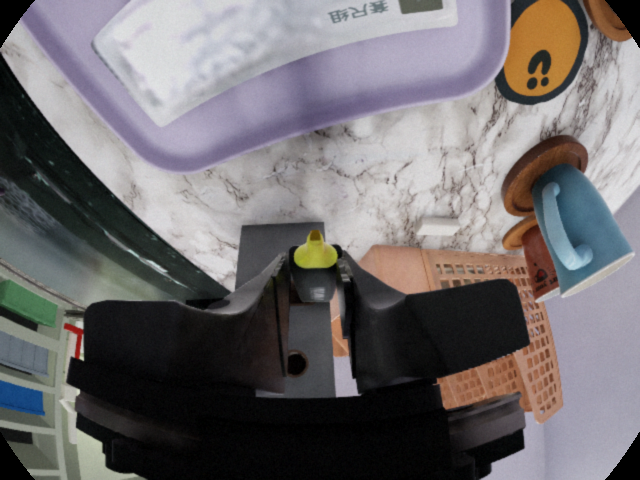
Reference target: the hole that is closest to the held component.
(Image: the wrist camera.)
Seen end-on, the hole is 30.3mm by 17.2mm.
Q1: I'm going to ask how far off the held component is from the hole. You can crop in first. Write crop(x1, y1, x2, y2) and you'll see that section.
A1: crop(250, 190, 410, 350)
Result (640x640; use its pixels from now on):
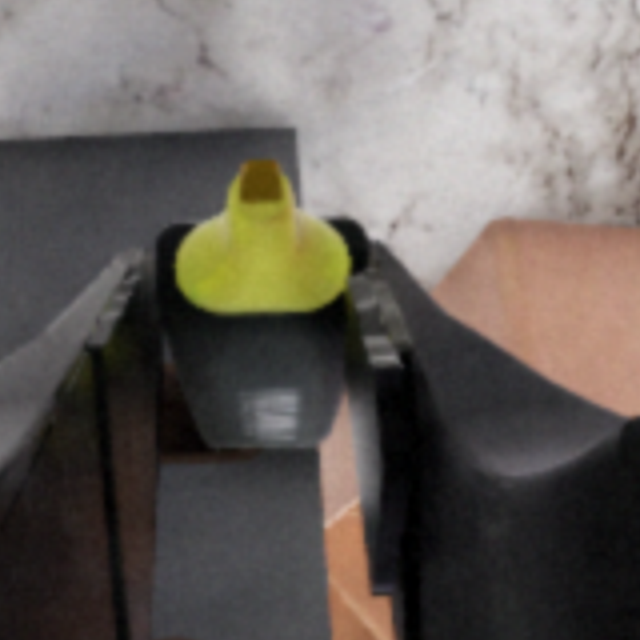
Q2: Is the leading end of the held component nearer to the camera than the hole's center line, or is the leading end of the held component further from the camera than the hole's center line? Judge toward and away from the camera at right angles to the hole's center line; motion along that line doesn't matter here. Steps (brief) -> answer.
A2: Leading end at [265, 418], hole at [170, 412]
Gap along the axis ≈ 0.3 mm
Pushed straight in, it lands at [265, 419]
Its miss has a component of 21.0 px nearer to the camera
Scale that way ≈ 4.84 px/mm
Offset = 21.0 / 4.84 = 4.3 mm
Final answer: Nearer
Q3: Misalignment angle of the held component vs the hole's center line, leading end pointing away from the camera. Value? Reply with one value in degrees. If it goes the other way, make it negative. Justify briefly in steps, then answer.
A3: If it were straight, the held component would be seen about 19° from end-on
It's seen about 15° from end-on
Its back end leans 19 - 15 = 4° nearer to the camera, so its leading end points further from the camera
Final answer: 4
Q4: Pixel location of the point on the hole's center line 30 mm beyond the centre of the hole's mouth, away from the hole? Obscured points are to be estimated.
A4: [154, 355]
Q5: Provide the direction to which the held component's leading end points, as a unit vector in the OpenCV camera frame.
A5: [-0.01, 0.46, 0.89]
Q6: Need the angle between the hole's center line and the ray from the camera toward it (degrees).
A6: 20
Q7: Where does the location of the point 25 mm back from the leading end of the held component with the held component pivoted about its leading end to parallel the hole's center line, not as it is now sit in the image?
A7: [264, 372]
